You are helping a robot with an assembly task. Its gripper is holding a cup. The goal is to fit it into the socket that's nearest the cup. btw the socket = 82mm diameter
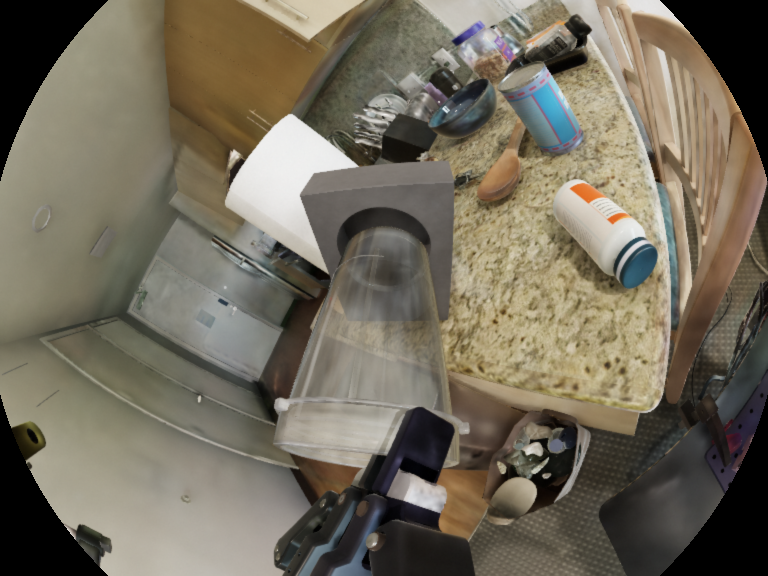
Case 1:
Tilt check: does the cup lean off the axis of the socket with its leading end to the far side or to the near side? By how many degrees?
0.5 degrees to the far side
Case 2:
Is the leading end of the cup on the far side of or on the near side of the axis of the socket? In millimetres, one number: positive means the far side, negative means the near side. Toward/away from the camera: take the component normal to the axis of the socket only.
3.6
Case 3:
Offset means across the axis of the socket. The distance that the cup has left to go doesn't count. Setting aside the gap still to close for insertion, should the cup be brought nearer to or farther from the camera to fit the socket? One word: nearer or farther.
nearer
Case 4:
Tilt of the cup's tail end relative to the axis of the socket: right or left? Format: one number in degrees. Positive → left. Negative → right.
-0.7
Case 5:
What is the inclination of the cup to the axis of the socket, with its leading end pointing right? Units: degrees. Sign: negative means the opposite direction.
-0.7
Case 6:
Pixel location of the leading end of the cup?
(386, 258)
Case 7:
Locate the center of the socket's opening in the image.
(383, 247)
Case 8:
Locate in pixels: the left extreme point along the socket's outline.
(336, 241)
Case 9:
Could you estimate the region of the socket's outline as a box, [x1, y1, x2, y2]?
[336, 207, 430, 279]
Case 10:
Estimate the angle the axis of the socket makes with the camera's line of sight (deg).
40.6
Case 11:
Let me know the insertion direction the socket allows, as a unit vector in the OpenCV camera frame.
[0.09, -0.75, 0.66]
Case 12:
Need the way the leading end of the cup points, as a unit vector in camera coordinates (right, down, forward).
[0.07, -0.75, 0.66]
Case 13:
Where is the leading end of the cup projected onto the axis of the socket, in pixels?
(382, 255)
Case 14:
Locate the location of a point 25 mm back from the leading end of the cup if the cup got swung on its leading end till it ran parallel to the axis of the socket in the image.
(383, 280)
